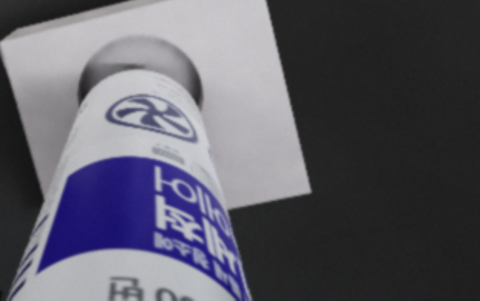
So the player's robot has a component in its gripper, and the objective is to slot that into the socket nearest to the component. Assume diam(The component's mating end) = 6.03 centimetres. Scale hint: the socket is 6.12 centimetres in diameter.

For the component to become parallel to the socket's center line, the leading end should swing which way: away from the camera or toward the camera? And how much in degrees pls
Away, 1°
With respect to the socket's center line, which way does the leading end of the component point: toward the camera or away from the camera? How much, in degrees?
Toward, 1°
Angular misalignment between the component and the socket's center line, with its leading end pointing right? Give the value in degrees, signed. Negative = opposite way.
0
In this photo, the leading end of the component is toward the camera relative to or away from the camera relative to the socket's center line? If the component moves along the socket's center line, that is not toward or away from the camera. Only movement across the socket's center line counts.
Away
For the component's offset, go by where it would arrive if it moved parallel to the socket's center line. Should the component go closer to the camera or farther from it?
Closer
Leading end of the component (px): (139, 127)
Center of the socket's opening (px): (139, 96)
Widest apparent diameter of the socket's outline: 126 px
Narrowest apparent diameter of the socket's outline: 120 px
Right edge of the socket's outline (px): (203, 99)
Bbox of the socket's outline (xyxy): [77, 34, 203, 156]
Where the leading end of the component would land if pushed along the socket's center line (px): (139, 124)
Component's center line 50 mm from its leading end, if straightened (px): (137, 175)
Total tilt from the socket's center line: 1°
